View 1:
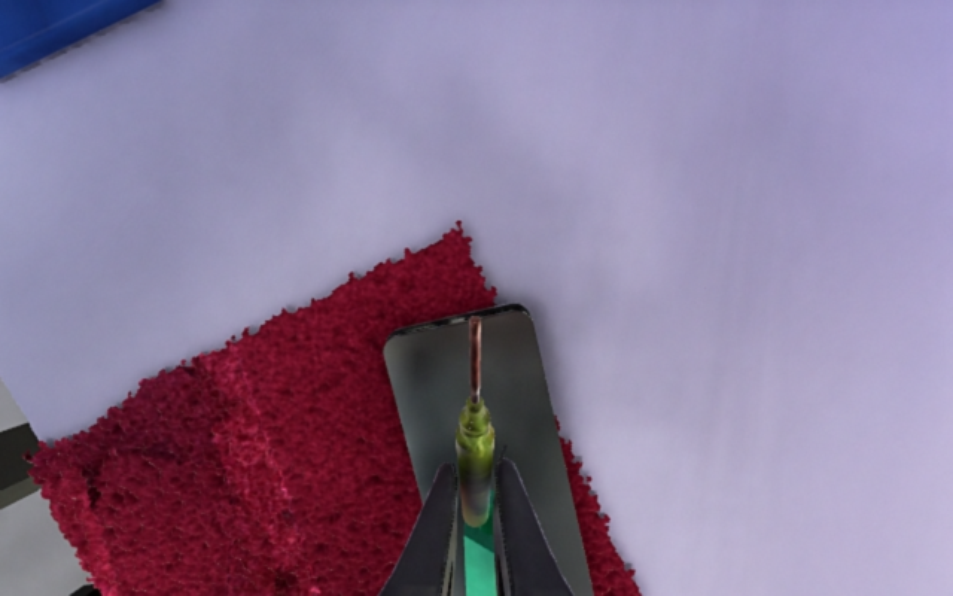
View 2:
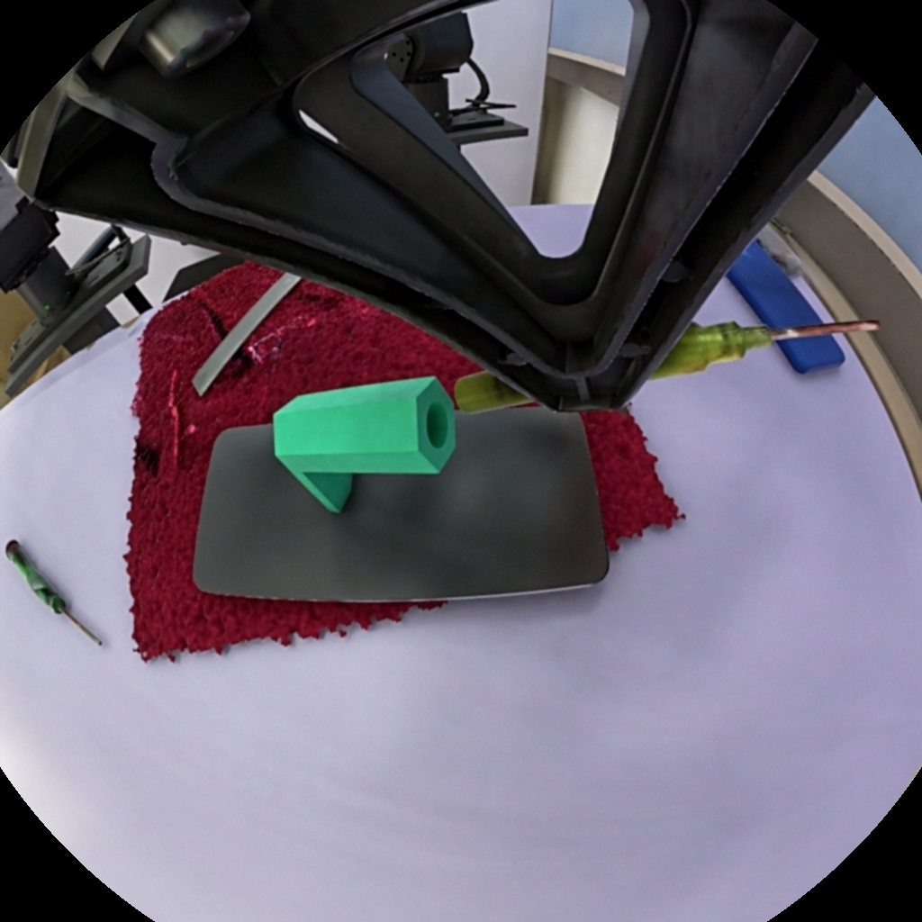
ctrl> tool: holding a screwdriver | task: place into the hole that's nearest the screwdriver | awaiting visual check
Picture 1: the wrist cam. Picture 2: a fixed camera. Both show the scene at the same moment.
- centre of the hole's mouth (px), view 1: [492, 519]
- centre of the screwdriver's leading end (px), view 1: [475, 513]
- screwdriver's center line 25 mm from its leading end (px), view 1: [475, 477]
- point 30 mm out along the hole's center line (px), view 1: [493, 453]
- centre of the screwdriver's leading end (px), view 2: [464, 396]
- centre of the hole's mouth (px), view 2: [437, 424]
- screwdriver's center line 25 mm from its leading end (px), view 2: [577, 370]
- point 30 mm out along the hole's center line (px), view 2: [579, 418]
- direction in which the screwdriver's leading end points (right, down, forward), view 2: [-0.80, 0.11, 0.58]
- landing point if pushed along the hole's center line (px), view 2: [438, 398]
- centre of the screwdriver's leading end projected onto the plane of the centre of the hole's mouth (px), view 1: [475, 525]

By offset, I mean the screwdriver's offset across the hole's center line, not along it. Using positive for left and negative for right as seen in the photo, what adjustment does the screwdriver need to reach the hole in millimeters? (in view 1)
-5.4 mm

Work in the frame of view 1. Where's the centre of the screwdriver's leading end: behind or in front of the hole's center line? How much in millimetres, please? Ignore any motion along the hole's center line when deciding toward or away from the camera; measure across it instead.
2.2 mm in front

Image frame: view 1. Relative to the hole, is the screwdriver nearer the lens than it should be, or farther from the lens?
Nearer

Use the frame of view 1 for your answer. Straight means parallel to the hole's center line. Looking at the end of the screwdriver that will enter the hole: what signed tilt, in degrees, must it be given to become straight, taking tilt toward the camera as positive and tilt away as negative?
14°

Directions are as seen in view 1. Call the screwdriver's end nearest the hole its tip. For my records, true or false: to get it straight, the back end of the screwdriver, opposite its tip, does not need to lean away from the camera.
False

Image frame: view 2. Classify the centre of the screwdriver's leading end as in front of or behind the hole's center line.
behind

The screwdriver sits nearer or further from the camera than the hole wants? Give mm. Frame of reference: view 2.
Further, 1.3 mm.
